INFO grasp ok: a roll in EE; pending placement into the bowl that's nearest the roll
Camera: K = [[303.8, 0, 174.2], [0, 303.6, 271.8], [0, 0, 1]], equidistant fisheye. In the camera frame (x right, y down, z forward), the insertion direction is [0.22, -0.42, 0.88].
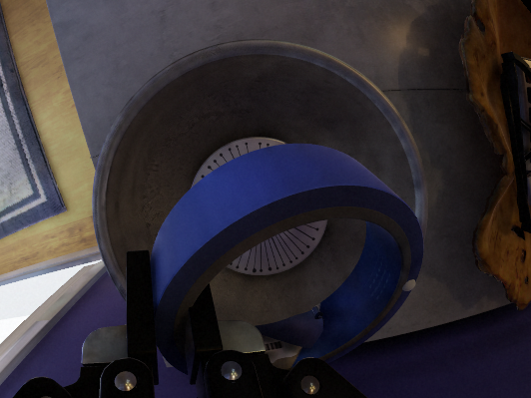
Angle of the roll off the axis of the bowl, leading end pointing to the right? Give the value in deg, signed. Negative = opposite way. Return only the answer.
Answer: -10

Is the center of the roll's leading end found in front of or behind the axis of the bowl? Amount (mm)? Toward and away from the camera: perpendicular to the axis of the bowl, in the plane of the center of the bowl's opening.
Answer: 0.0 mm

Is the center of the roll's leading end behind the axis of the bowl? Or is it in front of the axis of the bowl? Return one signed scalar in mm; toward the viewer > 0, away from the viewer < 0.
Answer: 0.0

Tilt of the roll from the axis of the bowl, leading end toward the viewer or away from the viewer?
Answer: toward

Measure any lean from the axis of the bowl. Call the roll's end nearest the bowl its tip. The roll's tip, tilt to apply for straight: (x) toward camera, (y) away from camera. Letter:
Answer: y
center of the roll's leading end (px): [278, 265]
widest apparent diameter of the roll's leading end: 248 px
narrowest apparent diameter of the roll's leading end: 179 px
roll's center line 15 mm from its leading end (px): [292, 296]
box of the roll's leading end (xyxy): [150, 143, 385, 338]
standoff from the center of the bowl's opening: 52.2 mm
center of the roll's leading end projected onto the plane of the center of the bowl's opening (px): [269, 225]
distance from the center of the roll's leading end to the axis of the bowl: 1.9 mm
